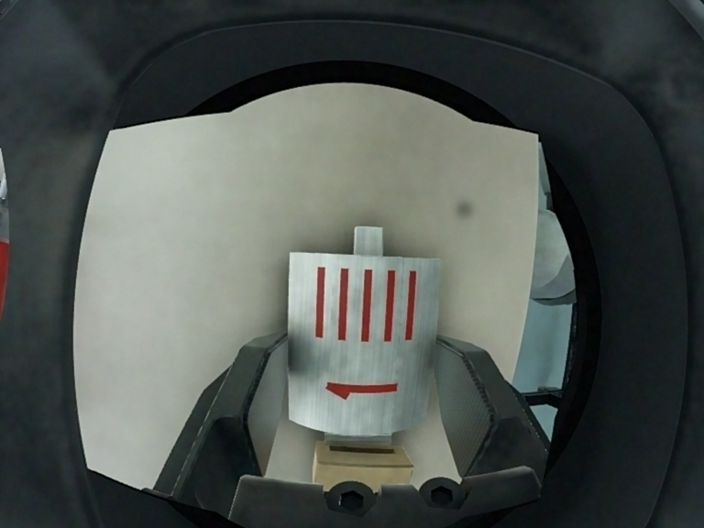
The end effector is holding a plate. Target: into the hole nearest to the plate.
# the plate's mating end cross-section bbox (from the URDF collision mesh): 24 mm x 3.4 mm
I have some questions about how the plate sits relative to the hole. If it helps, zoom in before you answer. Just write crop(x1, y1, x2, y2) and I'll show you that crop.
crop(190, 220, 490, 520)
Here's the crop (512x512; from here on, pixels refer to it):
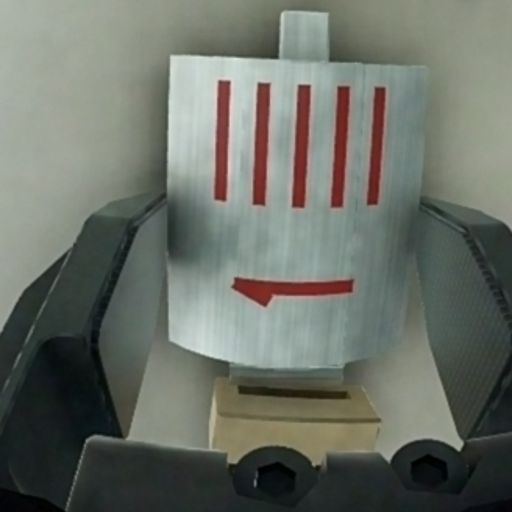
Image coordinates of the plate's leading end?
x=285, y=382
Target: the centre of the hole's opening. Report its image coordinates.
x=294, y=393
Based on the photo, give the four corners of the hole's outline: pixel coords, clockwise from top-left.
x=238, y=385, x=346, y=391, x=350, y=399, x=239, y=393
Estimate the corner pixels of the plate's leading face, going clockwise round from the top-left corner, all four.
x=229, y=377, x=339, y=378, x=342, y=386, x=229, y=385
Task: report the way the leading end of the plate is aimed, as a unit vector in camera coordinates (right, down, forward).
[-0.04, 1.00, 0.03]
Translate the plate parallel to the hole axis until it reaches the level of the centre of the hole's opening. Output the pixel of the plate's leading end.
x=284, y=391
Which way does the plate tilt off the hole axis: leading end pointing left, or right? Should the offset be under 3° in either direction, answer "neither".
right
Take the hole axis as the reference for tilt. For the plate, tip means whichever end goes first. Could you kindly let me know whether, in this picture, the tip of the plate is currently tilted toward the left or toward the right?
The tip is tilted toward the right.
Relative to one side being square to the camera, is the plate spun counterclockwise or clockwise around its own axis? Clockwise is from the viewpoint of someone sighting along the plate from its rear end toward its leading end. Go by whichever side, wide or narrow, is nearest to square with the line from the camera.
counterclockwise
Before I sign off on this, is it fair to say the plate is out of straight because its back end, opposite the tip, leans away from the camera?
No
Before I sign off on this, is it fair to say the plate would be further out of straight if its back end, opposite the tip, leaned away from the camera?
No
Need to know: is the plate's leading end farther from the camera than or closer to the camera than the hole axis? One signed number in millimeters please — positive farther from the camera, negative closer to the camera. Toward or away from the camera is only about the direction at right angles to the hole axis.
+0.2
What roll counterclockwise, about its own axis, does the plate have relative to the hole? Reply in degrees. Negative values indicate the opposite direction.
-4
